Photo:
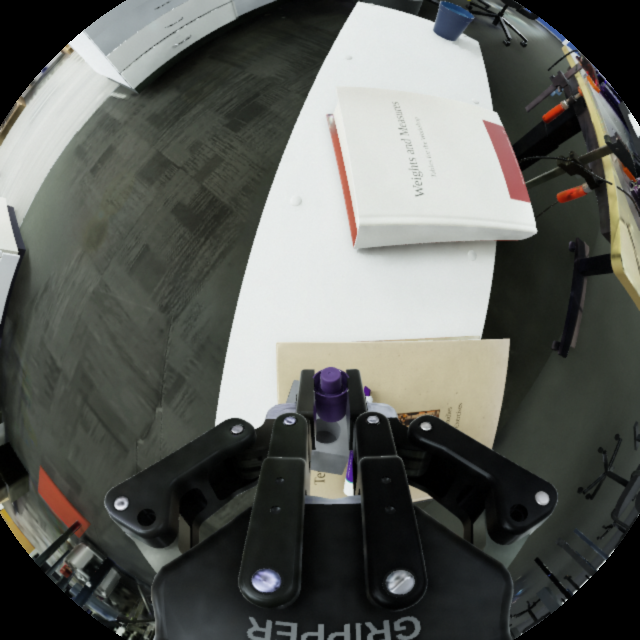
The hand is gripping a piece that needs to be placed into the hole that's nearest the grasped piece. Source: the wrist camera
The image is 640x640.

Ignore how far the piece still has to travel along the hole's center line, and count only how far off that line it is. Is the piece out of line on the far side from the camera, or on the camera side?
On the camera side, 5.4 mm.

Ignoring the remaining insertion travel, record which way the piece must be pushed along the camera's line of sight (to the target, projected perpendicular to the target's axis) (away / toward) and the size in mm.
Away, 5.4 mm

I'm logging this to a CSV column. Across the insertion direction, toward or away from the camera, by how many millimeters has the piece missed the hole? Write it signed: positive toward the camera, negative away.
5.4

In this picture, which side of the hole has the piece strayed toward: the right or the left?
It has strayed toward the right.

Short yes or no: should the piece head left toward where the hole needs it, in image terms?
Yes

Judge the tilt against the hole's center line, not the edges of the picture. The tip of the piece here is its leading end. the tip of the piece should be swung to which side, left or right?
left

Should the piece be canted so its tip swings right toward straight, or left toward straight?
Left

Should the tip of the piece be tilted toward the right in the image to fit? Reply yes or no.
no
